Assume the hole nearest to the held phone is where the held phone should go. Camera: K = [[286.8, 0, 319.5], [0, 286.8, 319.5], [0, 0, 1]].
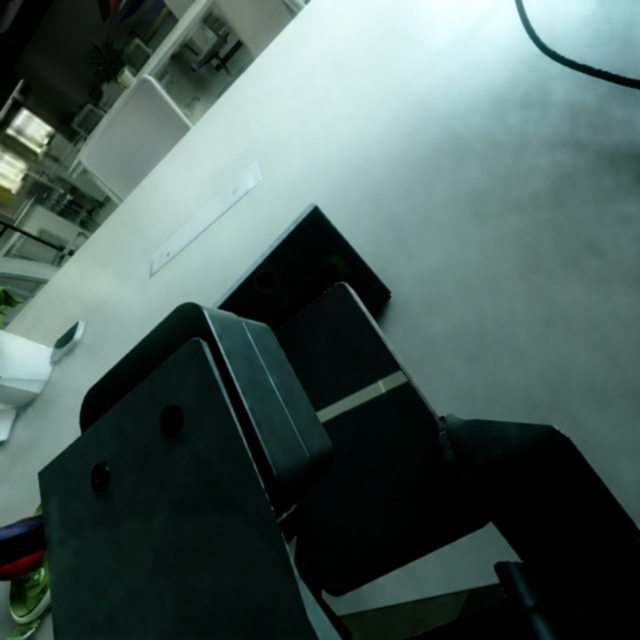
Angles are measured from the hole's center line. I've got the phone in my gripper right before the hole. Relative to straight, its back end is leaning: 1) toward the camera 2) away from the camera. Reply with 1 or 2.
2
